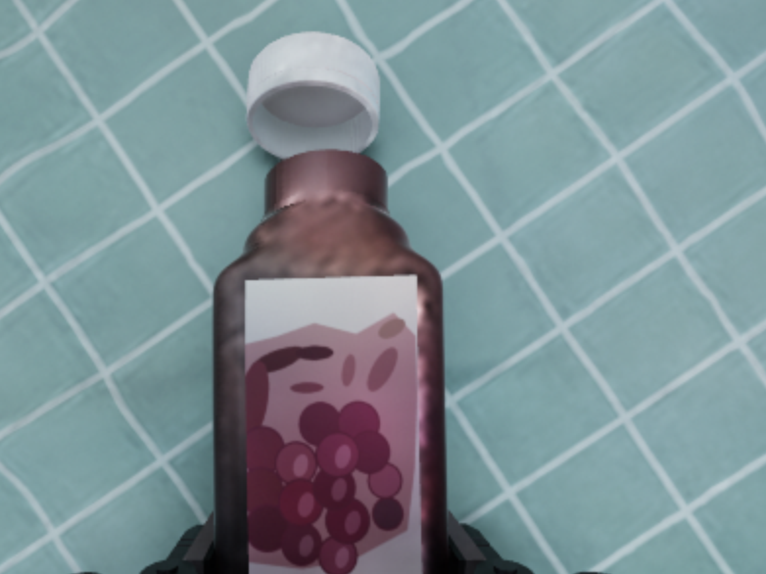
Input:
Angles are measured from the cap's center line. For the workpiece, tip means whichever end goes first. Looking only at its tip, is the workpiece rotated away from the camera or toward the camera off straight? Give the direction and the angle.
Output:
Away from the camera, 2°
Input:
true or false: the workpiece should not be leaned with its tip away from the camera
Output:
true
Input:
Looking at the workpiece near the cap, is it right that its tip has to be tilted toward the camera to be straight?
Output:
Yes
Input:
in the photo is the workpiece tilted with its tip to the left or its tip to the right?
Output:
left
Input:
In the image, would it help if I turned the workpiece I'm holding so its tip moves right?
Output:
Yes
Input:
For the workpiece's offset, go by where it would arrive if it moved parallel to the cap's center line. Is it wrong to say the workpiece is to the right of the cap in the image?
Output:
No
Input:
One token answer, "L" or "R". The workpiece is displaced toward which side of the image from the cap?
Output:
R
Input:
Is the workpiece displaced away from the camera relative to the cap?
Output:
No
